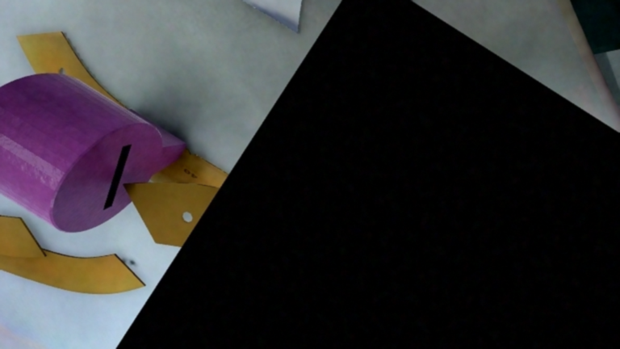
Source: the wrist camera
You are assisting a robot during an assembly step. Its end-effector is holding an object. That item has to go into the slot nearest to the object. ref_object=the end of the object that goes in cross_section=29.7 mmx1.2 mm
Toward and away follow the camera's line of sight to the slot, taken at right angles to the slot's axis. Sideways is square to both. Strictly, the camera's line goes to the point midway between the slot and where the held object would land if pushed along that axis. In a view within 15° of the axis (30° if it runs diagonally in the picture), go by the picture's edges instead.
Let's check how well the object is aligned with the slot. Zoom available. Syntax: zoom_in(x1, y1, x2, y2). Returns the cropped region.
zoom_in(70, 120, 190, 240)
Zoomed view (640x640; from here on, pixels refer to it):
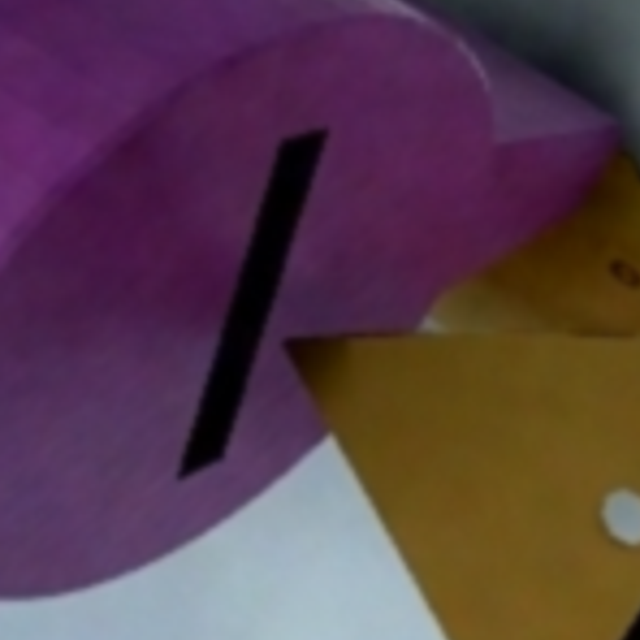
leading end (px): (286, 338)
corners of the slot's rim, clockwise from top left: (281, 140), (329, 127), (222, 459), (175, 482)
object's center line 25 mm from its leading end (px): (553, 510)
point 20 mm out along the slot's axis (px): (471, 448)
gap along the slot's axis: 0.17 cm
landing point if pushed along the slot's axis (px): (268, 327)
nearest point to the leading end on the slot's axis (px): (268, 322)
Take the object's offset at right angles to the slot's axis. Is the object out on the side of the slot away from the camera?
Yes
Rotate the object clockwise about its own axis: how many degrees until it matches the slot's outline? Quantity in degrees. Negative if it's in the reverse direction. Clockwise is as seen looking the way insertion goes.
-8
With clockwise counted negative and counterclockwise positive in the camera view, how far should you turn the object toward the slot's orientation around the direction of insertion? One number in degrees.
+8°
